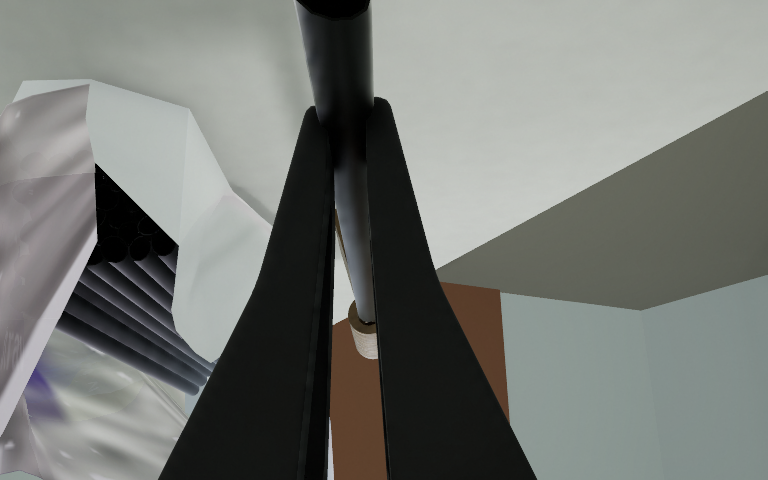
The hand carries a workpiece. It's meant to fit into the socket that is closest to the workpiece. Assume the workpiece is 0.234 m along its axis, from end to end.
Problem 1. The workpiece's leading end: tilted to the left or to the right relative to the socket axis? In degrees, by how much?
1.1° left
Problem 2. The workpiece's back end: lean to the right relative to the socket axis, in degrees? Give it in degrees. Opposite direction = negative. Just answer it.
1.1
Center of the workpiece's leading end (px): [368, 311]
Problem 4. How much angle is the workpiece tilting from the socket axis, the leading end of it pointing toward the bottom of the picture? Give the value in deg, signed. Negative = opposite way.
-4.7
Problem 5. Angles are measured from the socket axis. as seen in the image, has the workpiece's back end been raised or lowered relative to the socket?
it's been lowered.
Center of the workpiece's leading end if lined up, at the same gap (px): [368, 310]
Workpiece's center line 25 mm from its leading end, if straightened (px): [365, 296]
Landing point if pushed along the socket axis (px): [368, 314]
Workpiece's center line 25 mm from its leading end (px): [367, 301]
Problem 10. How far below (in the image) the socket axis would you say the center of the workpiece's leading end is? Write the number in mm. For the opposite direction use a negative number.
0.5
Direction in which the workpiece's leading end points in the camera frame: [0.00, 0.25, 0.97]
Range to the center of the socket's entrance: 31.4 cm
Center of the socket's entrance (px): [368, 313]
